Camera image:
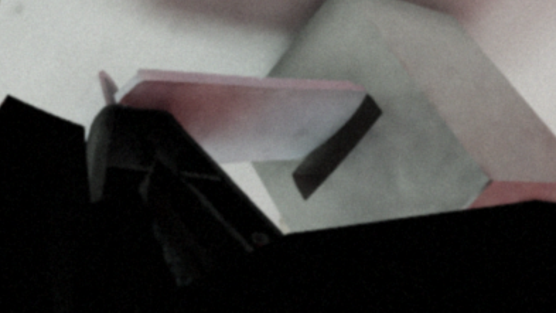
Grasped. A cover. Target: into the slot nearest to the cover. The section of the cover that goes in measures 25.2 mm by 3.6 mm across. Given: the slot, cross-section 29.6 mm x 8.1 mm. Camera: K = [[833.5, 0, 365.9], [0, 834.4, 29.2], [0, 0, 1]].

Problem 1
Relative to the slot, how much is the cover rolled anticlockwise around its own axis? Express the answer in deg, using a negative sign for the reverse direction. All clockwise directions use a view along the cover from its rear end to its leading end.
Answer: -6
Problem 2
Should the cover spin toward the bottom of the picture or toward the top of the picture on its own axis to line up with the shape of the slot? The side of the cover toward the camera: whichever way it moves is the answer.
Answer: up
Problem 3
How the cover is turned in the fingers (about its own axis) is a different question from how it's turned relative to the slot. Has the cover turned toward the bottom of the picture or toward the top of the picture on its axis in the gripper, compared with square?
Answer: down
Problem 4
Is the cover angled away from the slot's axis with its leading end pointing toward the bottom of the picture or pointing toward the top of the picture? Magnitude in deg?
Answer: 4° up
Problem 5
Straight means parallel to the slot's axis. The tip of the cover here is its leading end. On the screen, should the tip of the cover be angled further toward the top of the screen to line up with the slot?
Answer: No
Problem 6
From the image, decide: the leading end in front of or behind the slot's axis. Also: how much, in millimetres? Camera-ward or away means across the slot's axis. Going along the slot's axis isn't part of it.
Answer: 2.0 mm in front
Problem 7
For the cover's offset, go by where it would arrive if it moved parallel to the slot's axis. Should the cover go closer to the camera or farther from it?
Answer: Farther
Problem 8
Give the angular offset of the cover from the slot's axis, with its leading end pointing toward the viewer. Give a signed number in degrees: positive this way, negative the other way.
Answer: 1
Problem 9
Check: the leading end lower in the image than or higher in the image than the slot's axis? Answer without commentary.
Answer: higher
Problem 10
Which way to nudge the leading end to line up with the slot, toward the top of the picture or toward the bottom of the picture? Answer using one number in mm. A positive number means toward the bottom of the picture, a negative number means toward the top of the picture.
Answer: 5.4
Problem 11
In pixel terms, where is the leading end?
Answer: (339, 122)
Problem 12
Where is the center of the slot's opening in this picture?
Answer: (335, 146)
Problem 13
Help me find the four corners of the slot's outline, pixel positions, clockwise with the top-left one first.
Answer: (365, 87), (384, 114), (305, 202), (289, 176)
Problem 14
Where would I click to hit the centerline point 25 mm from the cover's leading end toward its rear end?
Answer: (257, 121)
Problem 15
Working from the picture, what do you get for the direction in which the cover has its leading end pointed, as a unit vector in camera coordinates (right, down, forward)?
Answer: [0.63, 0.09, 0.77]
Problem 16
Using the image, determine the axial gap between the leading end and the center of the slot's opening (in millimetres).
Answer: 1.6
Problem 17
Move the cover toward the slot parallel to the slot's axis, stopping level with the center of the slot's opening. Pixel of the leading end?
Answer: (344, 123)
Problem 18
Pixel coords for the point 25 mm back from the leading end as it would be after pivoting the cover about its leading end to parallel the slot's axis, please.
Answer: (259, 114)
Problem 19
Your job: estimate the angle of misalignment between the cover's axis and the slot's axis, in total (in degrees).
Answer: 4
